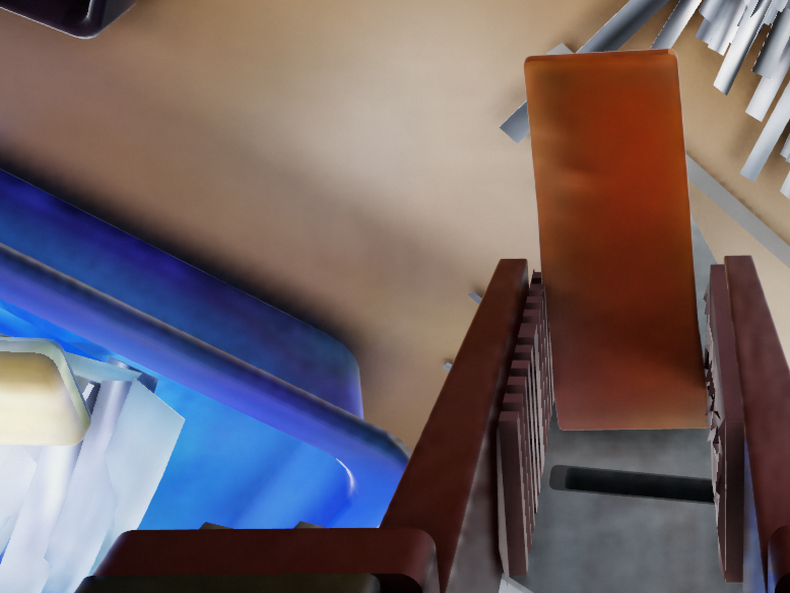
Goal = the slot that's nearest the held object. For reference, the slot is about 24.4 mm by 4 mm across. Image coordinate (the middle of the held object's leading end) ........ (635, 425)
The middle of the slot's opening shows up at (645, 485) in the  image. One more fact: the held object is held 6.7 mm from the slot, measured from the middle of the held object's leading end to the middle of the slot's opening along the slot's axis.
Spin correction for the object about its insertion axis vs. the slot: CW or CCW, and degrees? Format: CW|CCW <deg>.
CW 2

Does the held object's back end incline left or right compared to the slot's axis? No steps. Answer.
Left

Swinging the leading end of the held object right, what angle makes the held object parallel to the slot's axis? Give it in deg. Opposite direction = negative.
-7

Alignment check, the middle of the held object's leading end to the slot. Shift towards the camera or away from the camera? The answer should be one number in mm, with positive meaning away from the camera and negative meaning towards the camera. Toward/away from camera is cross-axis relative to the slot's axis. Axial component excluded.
-6

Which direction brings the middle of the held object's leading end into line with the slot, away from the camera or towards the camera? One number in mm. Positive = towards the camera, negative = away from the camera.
6

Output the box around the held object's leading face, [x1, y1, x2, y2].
[558, 417, 712, 433]

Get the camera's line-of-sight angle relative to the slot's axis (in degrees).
38°

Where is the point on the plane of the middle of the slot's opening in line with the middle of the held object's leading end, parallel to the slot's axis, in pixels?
(632, 454)
